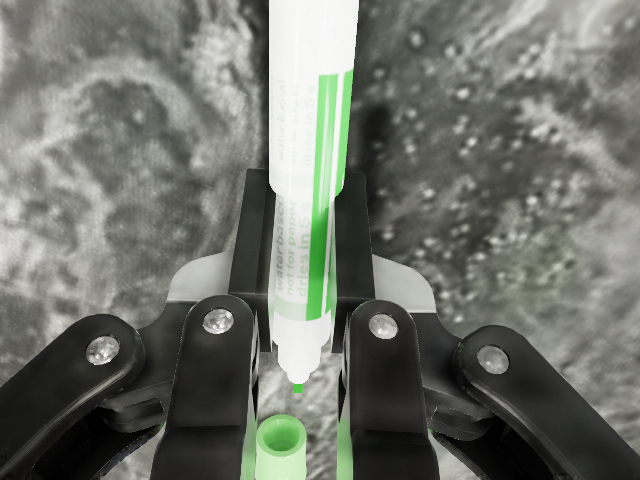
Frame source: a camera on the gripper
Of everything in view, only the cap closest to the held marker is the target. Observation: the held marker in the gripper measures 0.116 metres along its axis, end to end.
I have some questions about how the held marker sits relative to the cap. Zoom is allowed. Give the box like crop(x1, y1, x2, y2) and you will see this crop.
crop(170, 250, 400, 480)
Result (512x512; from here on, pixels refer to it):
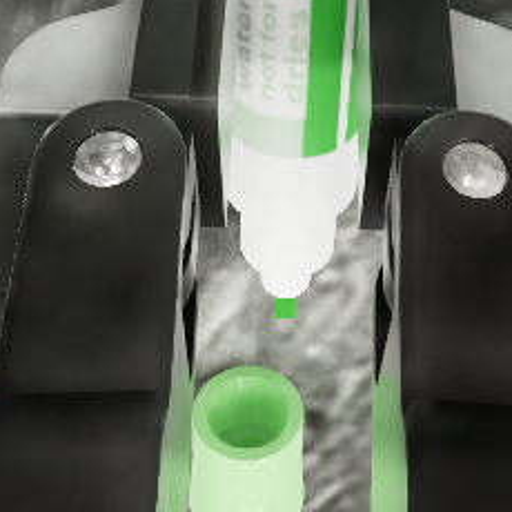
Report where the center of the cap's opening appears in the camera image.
(248, 411)
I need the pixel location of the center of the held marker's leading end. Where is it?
(284, 310)
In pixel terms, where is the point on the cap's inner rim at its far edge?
(249, 376)
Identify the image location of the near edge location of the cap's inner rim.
(246, 448)
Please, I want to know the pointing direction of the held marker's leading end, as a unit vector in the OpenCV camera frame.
[-0.05, 0.84, 0.54]
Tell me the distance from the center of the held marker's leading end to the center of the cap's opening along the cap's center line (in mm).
28.7 mm
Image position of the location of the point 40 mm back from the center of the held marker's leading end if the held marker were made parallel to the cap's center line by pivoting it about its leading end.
(294, 80)
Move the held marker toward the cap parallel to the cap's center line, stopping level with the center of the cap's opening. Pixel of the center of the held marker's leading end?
(279, 439)
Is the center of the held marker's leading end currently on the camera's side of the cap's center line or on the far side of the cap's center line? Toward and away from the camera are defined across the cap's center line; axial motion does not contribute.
camera's side
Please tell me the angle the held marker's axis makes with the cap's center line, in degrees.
0 degrees
